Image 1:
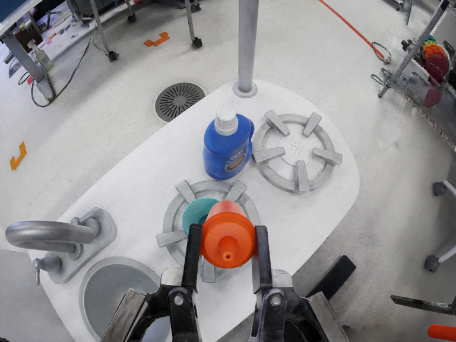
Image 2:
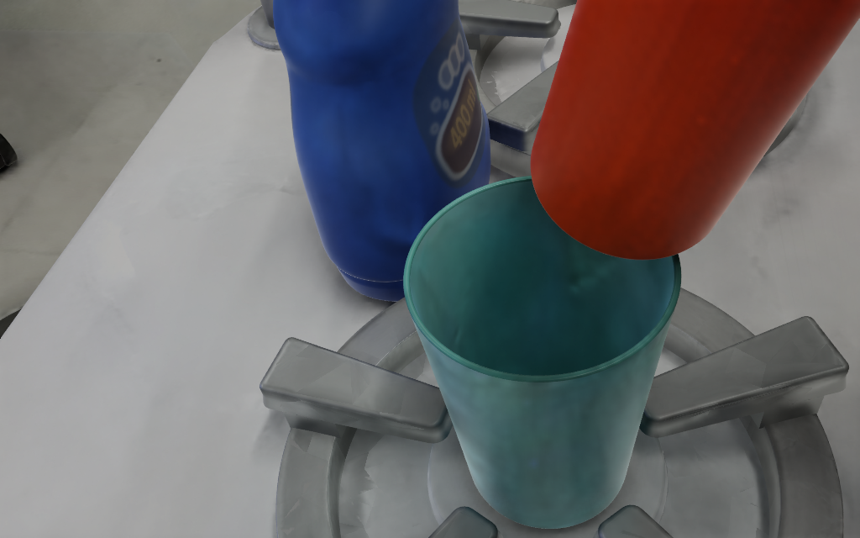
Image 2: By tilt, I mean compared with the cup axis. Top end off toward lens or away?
toward

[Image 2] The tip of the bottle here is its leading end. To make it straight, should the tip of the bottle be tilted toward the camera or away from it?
The tip should be tilted 12.7° toward the camera.

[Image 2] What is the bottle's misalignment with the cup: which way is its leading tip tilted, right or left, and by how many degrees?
Left, 12.8 degrees

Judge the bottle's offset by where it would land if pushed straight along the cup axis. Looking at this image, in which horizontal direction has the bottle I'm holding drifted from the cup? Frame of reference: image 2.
To the right.

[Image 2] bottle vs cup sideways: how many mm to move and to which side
15.2 mm, left

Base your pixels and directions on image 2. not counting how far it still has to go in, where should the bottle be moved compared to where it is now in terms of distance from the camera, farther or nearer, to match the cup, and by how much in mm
nearer, 14.8 mm
